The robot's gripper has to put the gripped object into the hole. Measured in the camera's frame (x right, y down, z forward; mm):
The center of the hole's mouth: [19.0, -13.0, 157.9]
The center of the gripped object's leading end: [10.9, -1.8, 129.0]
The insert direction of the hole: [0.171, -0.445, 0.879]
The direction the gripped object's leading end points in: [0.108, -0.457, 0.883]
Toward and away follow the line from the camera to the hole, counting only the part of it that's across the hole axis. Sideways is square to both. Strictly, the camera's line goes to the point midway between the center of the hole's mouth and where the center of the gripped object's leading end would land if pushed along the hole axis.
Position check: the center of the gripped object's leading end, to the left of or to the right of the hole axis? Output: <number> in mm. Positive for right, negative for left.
-3.0
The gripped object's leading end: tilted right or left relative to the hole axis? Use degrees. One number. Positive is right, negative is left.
-4
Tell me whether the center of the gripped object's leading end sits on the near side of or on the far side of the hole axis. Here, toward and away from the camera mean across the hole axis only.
near side
